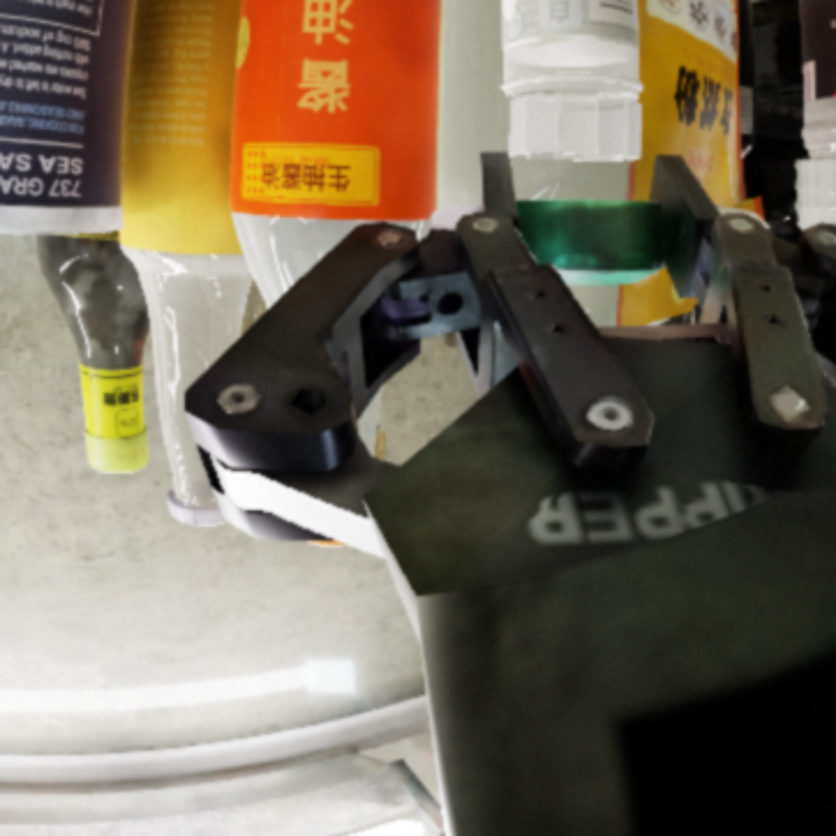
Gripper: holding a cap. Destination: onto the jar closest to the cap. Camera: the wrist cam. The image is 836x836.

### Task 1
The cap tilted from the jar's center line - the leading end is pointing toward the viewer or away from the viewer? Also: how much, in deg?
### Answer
3 degrees away
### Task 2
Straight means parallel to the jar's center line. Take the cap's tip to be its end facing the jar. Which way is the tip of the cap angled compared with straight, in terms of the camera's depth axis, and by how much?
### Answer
Away from the camera, 3°
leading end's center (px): [583, 202]
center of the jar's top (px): [573, 157]
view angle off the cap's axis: 88 degrees
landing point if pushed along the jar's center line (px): [584, 156]
